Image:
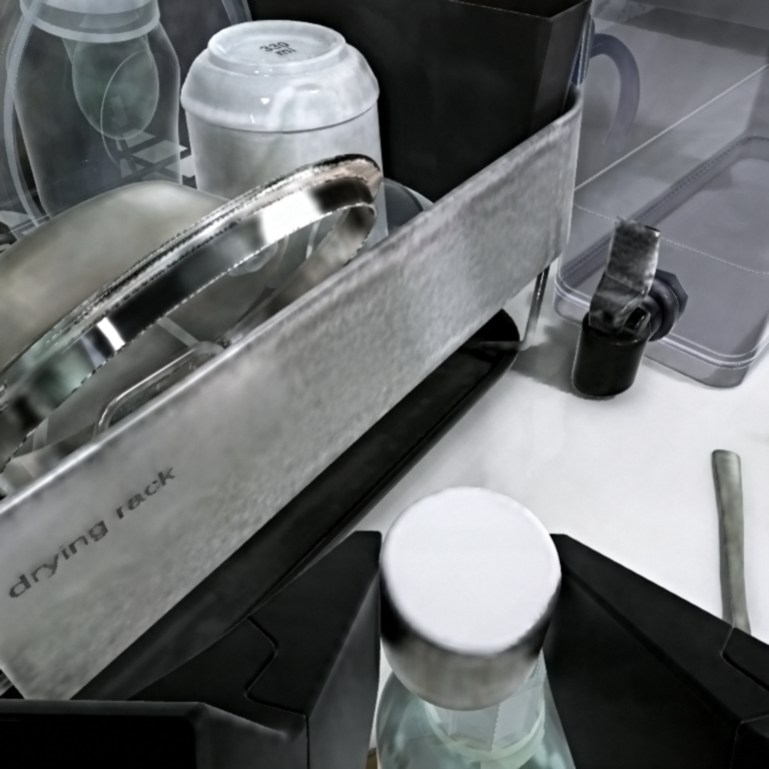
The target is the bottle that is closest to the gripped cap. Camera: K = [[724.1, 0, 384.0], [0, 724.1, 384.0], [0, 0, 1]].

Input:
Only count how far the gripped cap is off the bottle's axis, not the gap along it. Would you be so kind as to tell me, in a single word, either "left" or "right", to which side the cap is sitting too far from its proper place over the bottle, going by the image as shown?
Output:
left
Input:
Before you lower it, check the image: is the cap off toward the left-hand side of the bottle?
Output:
Yes
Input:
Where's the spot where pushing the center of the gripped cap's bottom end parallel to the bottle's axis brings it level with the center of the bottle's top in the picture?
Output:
(458,641)
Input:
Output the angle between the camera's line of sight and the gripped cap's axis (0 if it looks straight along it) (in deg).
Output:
22°
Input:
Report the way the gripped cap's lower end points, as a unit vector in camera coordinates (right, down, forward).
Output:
[0.02, 0.65, 0.76]
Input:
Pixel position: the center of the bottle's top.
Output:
(492,641)
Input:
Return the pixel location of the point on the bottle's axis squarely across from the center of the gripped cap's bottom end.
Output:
(494,629)
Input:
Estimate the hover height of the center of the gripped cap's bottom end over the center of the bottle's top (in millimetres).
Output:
4 mm
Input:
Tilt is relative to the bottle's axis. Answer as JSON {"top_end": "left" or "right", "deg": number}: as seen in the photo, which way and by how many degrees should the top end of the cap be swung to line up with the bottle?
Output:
{"top_end": "left", "deg": 2}
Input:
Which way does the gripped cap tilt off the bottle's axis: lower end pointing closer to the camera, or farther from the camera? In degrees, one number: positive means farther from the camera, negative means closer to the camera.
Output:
7
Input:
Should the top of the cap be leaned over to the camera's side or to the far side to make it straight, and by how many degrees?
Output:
To the far side, 7 degrees.
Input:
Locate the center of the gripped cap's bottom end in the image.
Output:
(459,628)
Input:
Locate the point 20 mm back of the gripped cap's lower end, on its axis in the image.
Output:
(469,565)
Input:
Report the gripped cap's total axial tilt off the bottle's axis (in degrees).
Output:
7°
